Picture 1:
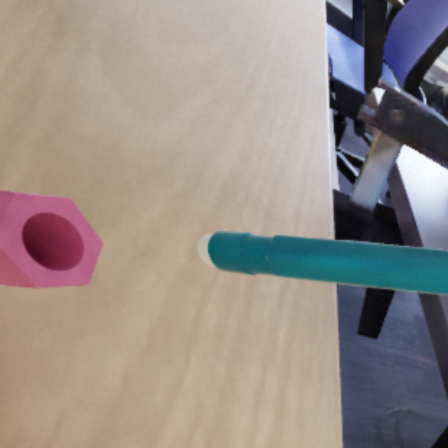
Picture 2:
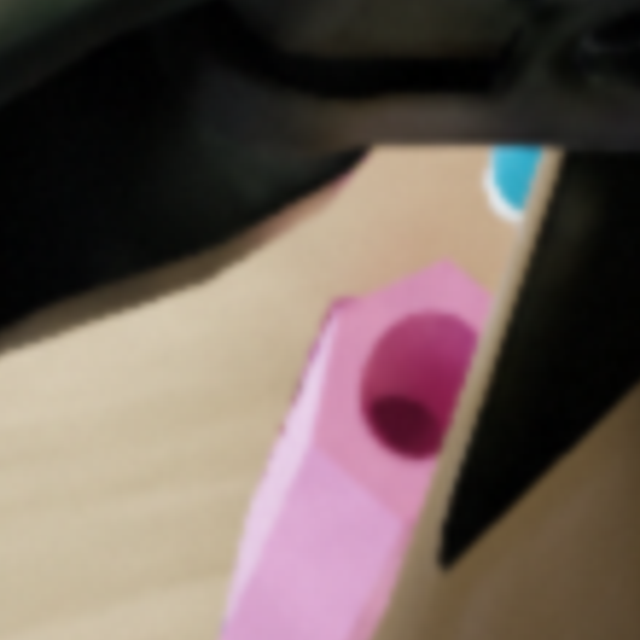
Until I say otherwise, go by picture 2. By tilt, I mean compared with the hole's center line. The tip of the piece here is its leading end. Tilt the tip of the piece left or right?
Right
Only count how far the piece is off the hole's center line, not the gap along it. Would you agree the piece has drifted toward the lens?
Yes
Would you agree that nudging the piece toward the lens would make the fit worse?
Yes
